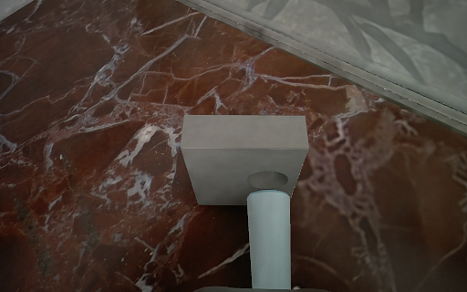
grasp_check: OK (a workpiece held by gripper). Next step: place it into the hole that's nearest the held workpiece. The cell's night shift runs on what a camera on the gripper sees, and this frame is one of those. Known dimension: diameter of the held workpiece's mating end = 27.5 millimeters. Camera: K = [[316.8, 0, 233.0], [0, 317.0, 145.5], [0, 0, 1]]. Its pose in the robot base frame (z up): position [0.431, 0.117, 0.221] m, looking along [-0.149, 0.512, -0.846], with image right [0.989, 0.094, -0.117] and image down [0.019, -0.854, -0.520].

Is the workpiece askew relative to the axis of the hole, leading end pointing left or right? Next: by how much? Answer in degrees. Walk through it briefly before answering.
Leading end at (268, 194)
30 mm back along its center line: (269, 241)
If it were straight, that would be at (269, 240)
The difference has a component of 0.1 px left
At about 1.66 px/mm, that's 0.1 / 1.66 = 0.1 mm
Its back end leans asin(0.1 / 30) = 0° that way
Answer: 0 deg
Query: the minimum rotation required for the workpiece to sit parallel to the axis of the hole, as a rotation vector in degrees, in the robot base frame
[-6, 0, 0]
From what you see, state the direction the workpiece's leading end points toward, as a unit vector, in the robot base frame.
[-0.07, 0.99, 0.10]
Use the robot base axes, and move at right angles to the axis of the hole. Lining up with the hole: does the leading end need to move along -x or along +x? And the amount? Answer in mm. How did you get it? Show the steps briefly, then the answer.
Move right ≈ -0.2 mm, along [1.00, 0.07, -0.01]
Move farther from the camera ≈ 6.0 mm, along [-0.01, 0.00, -1.00]
x: -0.2 × 1.0 + 6.0 × -0.01 = -0.3 mm
Answer: -x, 0.3 mm
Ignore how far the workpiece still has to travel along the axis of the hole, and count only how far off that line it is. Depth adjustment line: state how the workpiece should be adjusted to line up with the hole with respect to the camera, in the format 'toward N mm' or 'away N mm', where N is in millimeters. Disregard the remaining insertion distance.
away 6.0 mm
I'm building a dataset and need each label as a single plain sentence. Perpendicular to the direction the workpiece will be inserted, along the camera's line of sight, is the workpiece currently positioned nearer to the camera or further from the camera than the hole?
It is positioned nearer to the camera.
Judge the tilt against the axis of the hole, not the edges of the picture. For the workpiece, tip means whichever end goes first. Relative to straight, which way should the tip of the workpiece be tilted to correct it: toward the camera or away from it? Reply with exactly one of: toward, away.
away
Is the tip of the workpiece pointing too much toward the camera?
Yes
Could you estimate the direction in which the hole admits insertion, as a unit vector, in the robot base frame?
[-0.07, 1.00, 0.00]
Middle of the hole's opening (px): (267, 180)
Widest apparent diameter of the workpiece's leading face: 39 px
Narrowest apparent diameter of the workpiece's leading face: 12 px
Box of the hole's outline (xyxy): [246, 171, 288, 188]
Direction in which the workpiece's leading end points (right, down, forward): [0.01, -0.90, 0.44]
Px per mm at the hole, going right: 1.5
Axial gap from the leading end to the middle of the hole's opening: 12.6 mm
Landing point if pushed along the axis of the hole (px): (267, 176)
